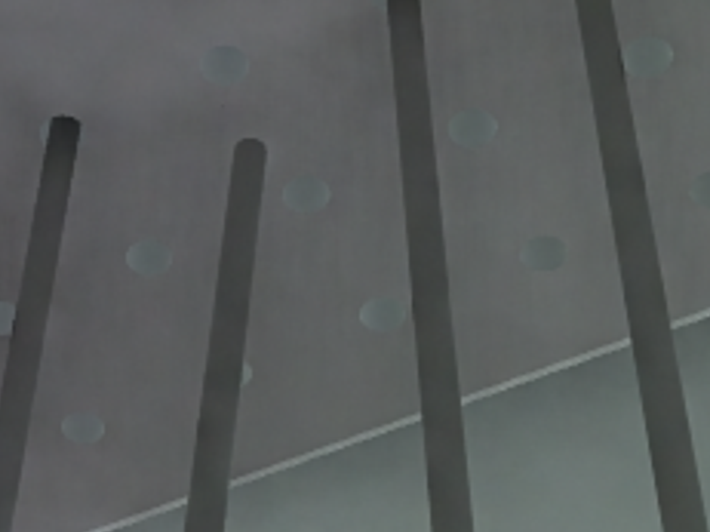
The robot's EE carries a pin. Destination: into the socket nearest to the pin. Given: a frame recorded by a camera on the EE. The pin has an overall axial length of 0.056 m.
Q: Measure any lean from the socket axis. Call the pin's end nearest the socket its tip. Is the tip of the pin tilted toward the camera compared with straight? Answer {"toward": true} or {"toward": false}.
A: {"toward": false}
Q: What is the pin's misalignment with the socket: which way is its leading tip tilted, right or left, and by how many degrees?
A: Right, 3 degrees
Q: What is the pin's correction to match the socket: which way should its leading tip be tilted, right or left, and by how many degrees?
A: Left, 3 degrees
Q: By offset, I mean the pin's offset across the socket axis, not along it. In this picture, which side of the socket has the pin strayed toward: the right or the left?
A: It has strayed toward the right.
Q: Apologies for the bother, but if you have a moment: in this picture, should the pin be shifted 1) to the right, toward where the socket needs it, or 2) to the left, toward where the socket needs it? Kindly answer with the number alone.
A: 2
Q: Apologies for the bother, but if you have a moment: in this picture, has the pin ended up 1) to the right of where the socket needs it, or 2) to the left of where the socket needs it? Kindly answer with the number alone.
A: 1
